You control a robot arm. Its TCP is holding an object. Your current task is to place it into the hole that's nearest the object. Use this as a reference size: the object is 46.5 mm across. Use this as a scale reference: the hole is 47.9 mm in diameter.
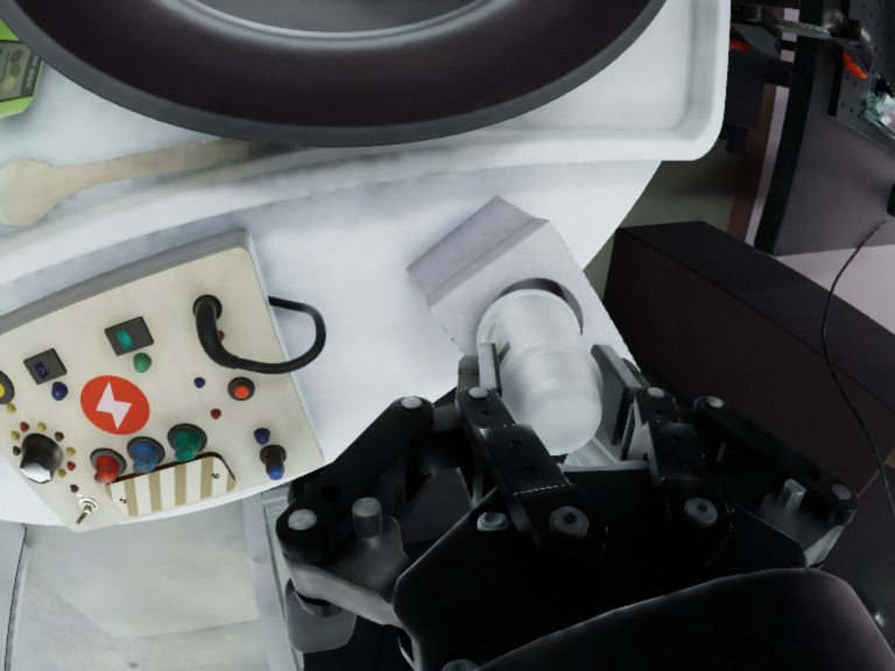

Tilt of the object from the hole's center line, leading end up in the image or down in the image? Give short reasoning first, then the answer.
Leading end at (528, 338)
50 mm back along its center line: (549, 391)
If it were straight, that would be at (563, 383)
The difference has a component of 8.5 px down in the image
At about 2.66 px/mm, that's 8.5 / 2.66 = 3.2 mm
Its rear end leans asin(3.2 / 50) = 4° that way, so its leading end points up in the image
Final answer: Up
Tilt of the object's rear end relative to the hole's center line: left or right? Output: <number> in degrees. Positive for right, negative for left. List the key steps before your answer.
Leading end at (528, 338)
50 mm back along its center line: (549, 391)
If it were straight, that would be at (563, 383)
The difference has a component of 13.4 px left
At about 2.73 px/mm, that's 13.4 / 2.73 = 4.9 mm
Its rear end leans asin(4.9 / 50) = 6° that way, so its leading end points right
Final answer: -6
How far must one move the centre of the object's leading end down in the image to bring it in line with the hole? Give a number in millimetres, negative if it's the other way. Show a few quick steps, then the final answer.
Leading end at (528, 338), hole at (534, 329)
Gap along the axis ≈ 6.2 mm
Pushed straight in, it lands at (525, 334)
Its miss has a component of 5.2 px down in the image
Scale that way ≈ 2.09 px/mm
Offset = 5.2 / 2.09 = 2.5 mm
Final answer: -2.5
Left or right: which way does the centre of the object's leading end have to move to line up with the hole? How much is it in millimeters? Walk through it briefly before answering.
Leading end at (528, 338), hole at (534, 329)
Gap along the axis ≈ 6.2 mm
Pushed straight in, it lands at (525, 334)
Its miss has a component of 9.2 px left
Scale that way ≈ 2.1 px/mm
Offset = 9.2 / 2.1 = 4.4 mm
Final answer: Right, 4.4 mm
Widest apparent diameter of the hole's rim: 104 px
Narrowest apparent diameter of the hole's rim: 95 px
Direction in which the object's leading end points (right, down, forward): [0.02, -0.36, 0.93]
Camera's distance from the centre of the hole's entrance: 21.0 cm
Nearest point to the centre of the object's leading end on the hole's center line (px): (538, 333)
